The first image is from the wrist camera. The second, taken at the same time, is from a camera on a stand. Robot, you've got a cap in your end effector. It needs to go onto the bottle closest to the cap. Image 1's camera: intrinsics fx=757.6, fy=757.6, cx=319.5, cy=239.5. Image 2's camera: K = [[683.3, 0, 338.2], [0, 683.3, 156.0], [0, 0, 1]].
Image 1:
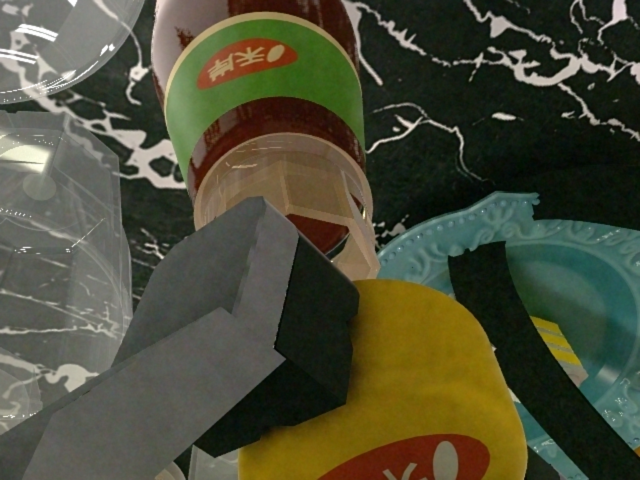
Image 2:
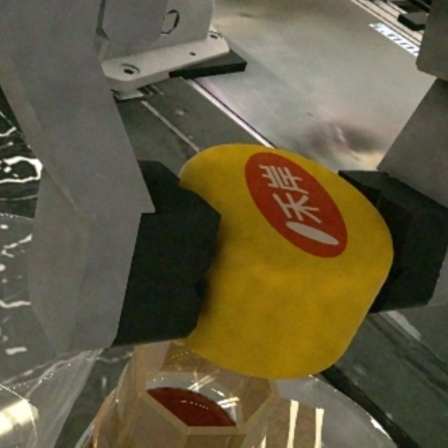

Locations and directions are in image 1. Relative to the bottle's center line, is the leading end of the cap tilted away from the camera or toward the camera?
Away
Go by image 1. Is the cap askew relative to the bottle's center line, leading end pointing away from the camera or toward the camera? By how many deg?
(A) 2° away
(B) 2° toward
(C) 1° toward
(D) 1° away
A
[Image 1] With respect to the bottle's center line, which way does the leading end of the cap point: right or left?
Right
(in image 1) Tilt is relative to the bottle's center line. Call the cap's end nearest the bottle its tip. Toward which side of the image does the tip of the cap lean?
Right
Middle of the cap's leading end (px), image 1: (367, 380)
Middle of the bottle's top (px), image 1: (296, 277)
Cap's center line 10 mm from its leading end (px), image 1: (378, 441)
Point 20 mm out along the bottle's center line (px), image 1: (313, 369)
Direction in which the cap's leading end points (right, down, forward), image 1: [-0.06, -0.53, 0.85]
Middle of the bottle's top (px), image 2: (208, 370)
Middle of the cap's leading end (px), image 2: (251, 294)
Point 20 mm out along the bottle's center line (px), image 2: (243, 286)
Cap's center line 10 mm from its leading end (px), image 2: (276, 240)
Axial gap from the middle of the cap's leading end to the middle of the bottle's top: 25 mm
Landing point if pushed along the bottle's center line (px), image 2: (204, 402)
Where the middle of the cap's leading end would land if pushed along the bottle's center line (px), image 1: (336, 266)
